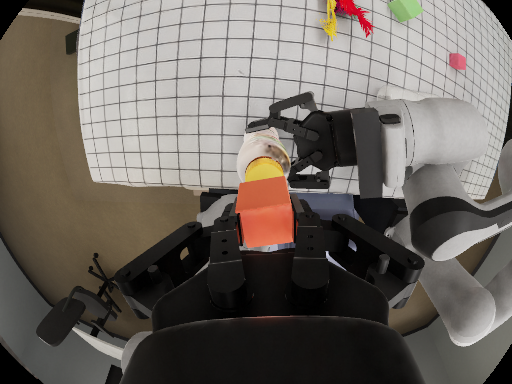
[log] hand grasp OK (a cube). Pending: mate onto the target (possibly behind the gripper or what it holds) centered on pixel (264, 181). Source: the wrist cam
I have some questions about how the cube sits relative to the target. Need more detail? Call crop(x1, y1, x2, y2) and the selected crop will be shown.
crop(210, 130, 310, 230)
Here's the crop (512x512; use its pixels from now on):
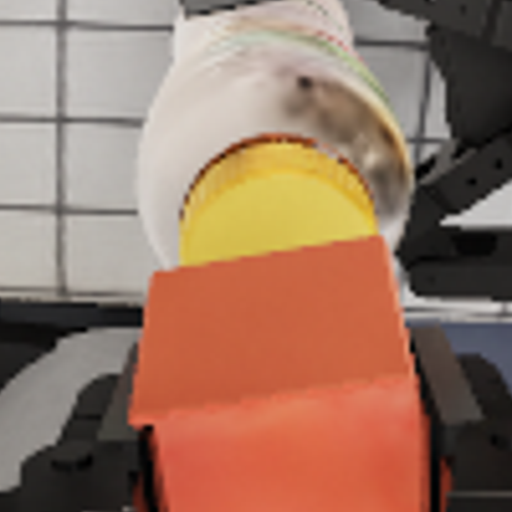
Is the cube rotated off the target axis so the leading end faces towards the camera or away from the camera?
towards
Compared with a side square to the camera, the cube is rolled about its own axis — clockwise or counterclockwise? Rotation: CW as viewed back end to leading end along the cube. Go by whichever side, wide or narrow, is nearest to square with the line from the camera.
counterclockwise
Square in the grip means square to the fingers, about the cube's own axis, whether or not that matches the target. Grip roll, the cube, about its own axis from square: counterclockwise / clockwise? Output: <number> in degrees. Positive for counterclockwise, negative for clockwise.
7
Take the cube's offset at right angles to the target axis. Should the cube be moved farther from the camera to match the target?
Yes
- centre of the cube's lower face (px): (286,346)
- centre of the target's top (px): (280,265)
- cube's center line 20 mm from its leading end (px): (290,429)
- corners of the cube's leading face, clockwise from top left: (148,268), (385,229), (410,415), (200,446)
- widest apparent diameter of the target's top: 199 px
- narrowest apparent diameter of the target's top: 179 px
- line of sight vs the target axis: 25 deg
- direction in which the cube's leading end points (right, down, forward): [0.01, -0.56, 0.83]
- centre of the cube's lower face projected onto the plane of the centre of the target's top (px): (279,248)
